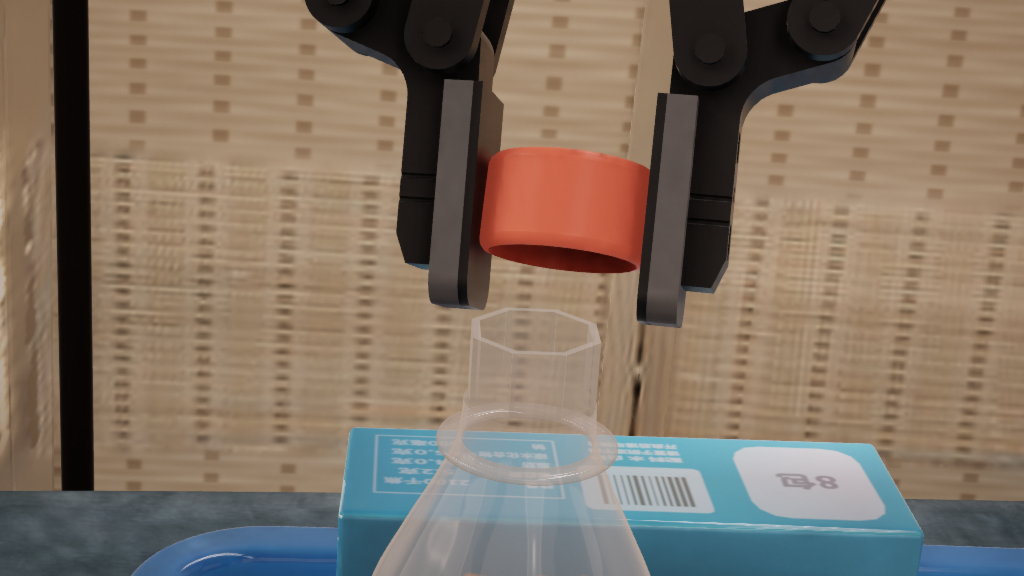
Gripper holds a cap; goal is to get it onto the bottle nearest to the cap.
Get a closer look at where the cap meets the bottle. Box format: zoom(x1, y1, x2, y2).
zoom(360, 120, 700, 460)
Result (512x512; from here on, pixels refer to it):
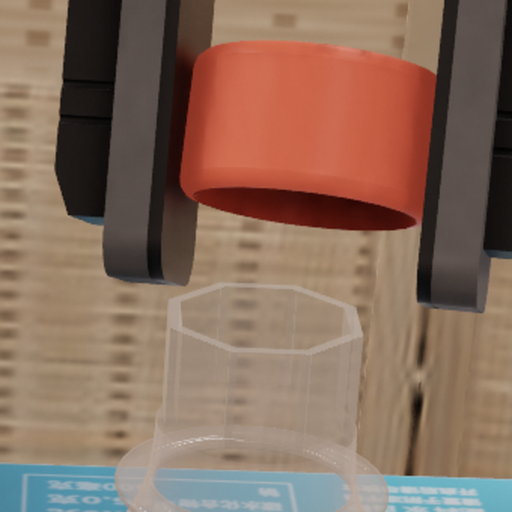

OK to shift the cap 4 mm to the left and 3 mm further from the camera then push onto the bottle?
No. Swing the cap's rear end 2.6° to the left and 27.1° nearer to the camera, pivoting on its leading end. Then make that move, and push it straight on.
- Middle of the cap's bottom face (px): (304, 209)
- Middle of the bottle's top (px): (265, 316)
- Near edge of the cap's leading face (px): (310, 189)
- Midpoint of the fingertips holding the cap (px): (303, 232)
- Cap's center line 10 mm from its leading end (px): (315, 124)
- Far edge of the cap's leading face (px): (299, 227)
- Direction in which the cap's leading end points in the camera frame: [-0.13, 0.98, -0.13]
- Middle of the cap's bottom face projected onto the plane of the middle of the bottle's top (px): (295, 329)
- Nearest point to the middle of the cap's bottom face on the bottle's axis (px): (274, 198)
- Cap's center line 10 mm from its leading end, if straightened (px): (311, 125)
